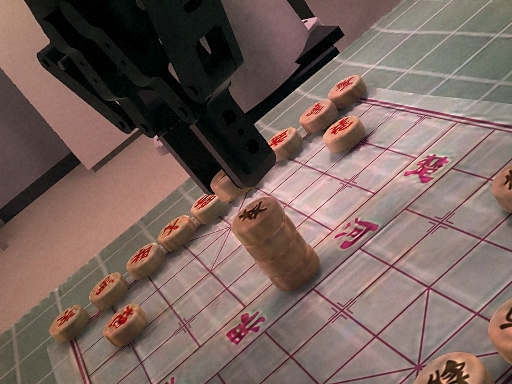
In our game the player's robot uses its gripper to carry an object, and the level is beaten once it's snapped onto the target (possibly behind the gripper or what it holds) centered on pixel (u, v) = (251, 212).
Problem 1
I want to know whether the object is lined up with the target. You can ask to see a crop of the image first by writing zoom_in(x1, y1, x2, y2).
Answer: zoom_in(200, 140, 320, 260)
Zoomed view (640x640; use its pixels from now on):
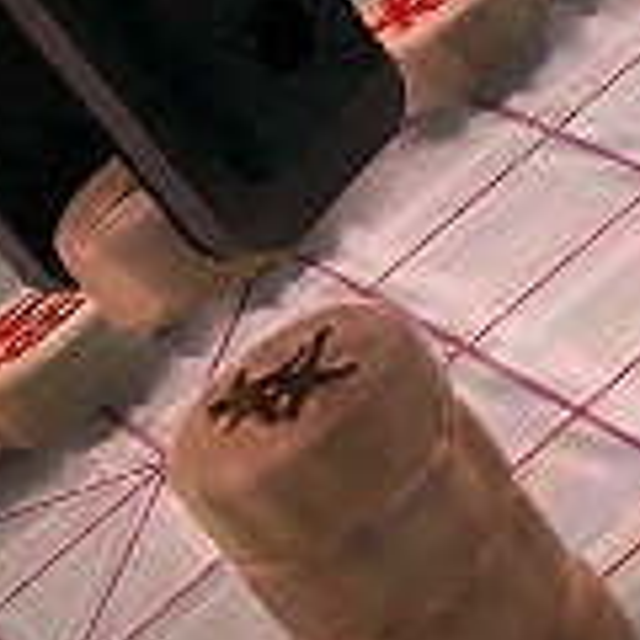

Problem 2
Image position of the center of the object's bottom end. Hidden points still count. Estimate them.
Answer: (237, 240)

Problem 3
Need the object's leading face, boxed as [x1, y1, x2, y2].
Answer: [121, 143, 355, 339]

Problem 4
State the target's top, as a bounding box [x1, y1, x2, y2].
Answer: [159, 292, 395, 488]

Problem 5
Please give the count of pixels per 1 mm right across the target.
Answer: 11.6

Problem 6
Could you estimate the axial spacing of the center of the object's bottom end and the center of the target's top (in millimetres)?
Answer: 14

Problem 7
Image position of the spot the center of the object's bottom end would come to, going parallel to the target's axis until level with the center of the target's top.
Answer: (329, 361)

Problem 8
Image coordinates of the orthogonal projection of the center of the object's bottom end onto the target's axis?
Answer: (184, 268)

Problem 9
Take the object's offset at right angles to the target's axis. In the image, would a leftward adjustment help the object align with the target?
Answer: Yes

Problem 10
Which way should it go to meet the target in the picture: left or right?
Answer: Left

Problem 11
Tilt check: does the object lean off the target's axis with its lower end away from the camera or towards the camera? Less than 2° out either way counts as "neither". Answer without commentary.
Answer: towards

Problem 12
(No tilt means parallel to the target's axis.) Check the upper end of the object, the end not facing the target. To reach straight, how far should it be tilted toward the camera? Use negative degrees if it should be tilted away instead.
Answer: 5°

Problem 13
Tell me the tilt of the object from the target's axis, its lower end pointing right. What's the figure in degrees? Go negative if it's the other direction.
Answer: 2
